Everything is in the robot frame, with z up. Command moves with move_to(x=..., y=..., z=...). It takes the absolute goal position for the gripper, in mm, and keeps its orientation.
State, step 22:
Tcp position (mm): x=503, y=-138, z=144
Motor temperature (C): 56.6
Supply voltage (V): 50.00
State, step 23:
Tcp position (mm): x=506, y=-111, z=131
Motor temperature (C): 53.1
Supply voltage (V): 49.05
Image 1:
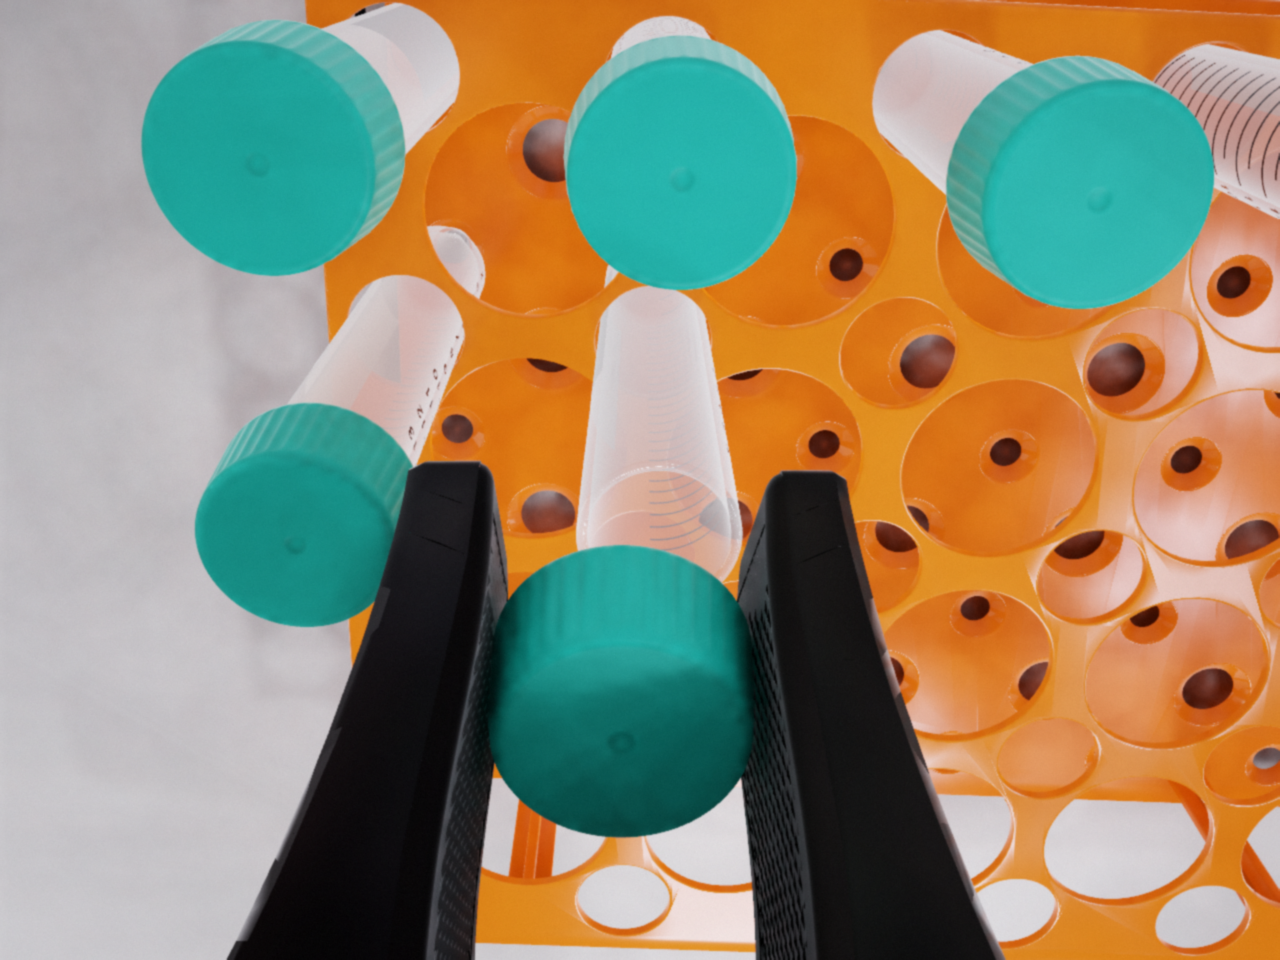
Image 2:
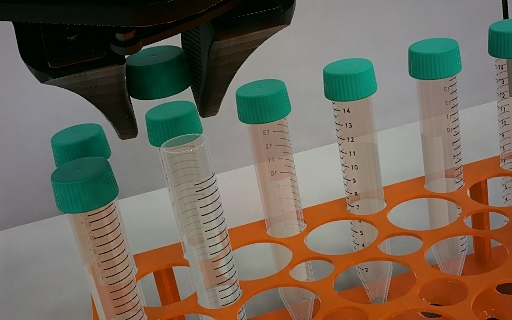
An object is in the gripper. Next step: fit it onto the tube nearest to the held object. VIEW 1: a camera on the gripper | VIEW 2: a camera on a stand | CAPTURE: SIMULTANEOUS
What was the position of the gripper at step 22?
x=503, y=-138, z=144

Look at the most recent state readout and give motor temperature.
53.1 C
